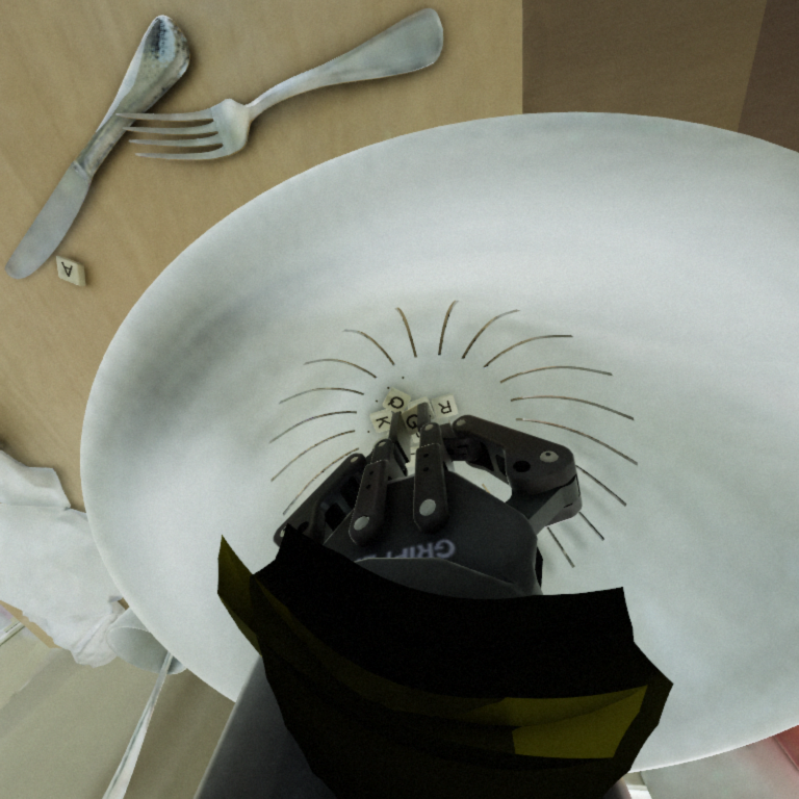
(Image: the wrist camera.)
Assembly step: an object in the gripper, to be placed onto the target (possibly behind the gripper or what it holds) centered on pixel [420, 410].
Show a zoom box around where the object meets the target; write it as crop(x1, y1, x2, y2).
crop(360, 350, 470, 460)
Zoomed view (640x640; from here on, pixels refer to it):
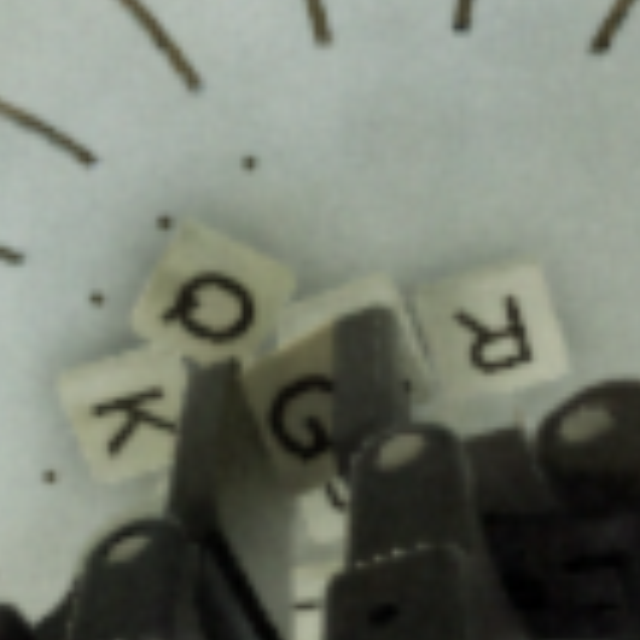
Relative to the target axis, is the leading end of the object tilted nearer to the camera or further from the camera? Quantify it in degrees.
Unclear from this view: probably between 17° nearer and 12° further. I'd look again from closer, or from another side.
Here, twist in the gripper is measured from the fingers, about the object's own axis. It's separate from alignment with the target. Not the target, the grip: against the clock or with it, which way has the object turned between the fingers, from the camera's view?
against
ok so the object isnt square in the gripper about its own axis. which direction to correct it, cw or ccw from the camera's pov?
cw
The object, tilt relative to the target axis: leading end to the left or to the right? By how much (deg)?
Hard to tell from this view: somewhere between 7° left and 22° right. A closer look or another angle would help.
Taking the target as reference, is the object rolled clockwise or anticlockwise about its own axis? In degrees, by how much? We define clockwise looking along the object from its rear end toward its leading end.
anticlockwise, 10°
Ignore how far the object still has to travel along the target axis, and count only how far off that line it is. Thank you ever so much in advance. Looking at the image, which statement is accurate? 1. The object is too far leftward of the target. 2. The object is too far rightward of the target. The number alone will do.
1
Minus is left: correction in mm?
5.1 mm
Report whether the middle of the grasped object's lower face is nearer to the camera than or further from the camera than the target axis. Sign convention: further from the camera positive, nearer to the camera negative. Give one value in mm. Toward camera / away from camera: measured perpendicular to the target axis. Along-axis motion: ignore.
-1.4
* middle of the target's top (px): (352,356)
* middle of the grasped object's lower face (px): (314,403)
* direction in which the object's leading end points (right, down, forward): [0.13, -0.22, 0.97]
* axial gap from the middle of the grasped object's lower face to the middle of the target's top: 20.0 mm
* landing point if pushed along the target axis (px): (318,346)
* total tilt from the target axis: 8°
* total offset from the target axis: 5.3 mm
